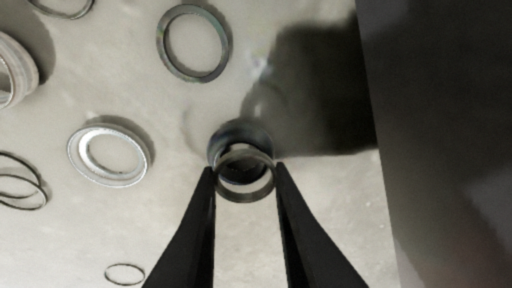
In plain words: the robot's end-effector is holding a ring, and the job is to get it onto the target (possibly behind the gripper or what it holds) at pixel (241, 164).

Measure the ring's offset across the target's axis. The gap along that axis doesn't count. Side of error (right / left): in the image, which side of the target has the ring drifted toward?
Right
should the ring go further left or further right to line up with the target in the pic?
further left
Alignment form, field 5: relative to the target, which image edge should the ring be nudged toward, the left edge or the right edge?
Left edge
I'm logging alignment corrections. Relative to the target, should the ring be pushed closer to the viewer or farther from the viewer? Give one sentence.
It should be pushed farther from the viewer.
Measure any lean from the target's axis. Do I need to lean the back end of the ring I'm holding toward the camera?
Yes.
